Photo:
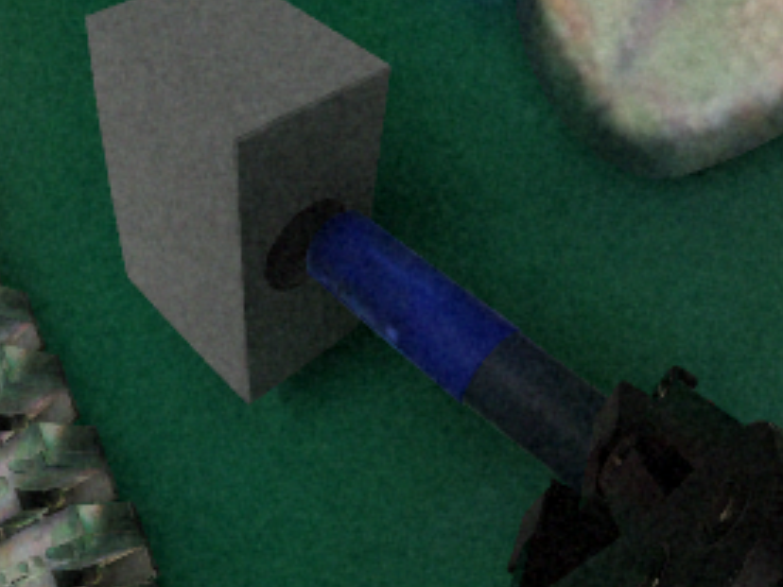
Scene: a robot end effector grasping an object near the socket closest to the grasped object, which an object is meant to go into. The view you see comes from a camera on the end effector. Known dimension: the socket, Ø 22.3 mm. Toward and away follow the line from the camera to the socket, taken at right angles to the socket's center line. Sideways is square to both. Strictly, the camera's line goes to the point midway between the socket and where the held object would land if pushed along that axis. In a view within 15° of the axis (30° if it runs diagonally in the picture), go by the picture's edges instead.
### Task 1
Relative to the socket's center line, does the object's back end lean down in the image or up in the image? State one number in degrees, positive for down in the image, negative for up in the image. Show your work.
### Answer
Leading end at (332, 241)
50 mm back along its center line: (524, 392)
If it were straight, that would be at (524, 393)
The difference has a component of 0.8 px up in the image
At about 5.56 px/mm, that's 0.8 / 5.56 = 0.1 mm
Its back end leans asin(0.1 / 50) = 0° that way
Answer: 0

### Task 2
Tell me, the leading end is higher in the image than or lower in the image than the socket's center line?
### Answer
higher
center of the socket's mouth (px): (307, 245)
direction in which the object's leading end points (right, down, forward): [-0.75, -0.53, 0.40]
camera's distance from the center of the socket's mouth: 15.7 cm
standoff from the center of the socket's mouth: 2.8 mm
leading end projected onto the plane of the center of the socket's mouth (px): (323, 233)
